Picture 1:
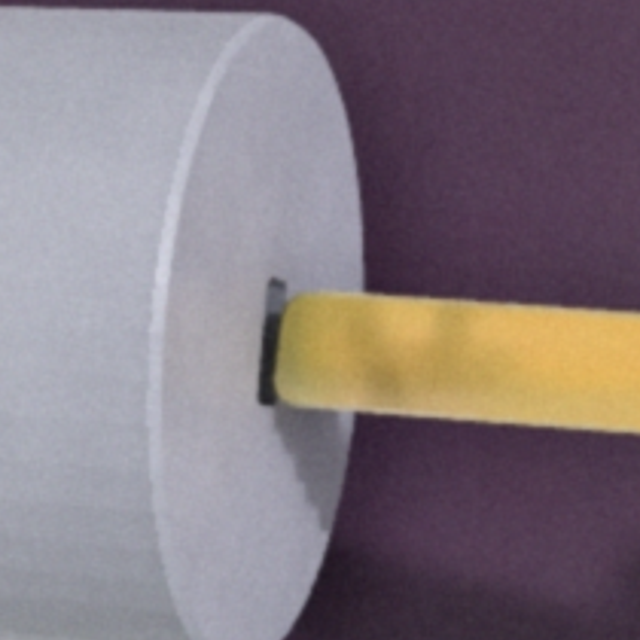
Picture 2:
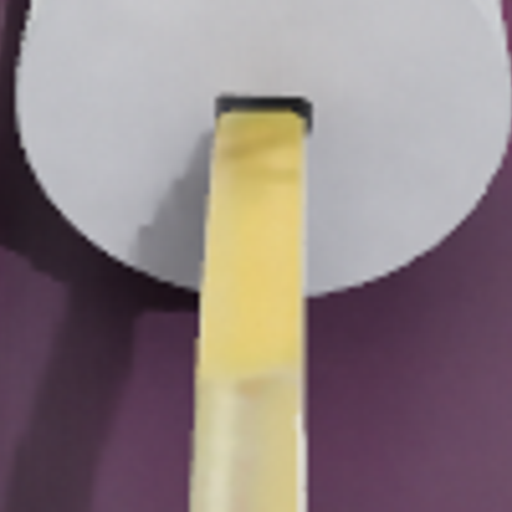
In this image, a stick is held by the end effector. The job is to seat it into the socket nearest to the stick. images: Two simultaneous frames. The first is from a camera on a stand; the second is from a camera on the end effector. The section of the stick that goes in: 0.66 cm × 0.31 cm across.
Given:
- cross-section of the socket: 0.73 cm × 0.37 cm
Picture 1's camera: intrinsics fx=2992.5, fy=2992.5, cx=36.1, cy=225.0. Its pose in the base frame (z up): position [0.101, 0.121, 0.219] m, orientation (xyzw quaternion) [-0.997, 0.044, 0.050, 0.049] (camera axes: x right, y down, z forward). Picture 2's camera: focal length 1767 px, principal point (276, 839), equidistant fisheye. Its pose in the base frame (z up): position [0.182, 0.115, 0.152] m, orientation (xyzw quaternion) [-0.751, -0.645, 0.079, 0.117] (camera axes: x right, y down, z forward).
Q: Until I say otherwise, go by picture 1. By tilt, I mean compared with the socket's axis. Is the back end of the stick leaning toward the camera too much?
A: Yes
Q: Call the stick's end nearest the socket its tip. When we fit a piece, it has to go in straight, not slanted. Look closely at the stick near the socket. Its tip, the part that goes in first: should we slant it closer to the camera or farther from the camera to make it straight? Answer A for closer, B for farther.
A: A
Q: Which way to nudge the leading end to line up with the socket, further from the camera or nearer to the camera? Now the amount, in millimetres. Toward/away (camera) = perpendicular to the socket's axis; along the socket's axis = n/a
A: nearer, 0.5 mm
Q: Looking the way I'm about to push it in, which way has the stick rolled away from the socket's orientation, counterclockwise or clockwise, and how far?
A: Counterclockwise, 6.9°.
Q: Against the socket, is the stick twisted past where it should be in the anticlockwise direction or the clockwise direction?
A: anticlockwise
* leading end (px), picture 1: (281, 348)
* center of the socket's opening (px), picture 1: (272, 342)
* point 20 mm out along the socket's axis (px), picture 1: (621, 366)
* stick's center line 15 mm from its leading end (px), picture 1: (531, 363)
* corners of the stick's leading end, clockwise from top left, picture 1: (273, 292), (293, 291), (289, 403), (269, 405)
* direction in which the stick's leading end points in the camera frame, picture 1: [-0.87, -0.04, 0.48]
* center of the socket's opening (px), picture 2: (263, 116)
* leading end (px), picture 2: (259, 124)
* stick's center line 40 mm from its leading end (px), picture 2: (252, 452)
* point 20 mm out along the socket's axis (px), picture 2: (259, 283)
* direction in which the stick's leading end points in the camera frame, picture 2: [0.00, -0.78, 0.63]
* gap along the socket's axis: 0.4 mm
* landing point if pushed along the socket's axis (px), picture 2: (259, 121)
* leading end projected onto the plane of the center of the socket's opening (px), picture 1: (274, 347)
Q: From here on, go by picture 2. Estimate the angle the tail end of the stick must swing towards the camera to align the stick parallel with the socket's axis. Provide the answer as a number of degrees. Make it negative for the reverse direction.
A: -6.6
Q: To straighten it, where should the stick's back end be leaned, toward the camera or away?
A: It should be leaned away from the camera.
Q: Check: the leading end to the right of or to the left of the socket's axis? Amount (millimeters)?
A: left, 0.3 mm
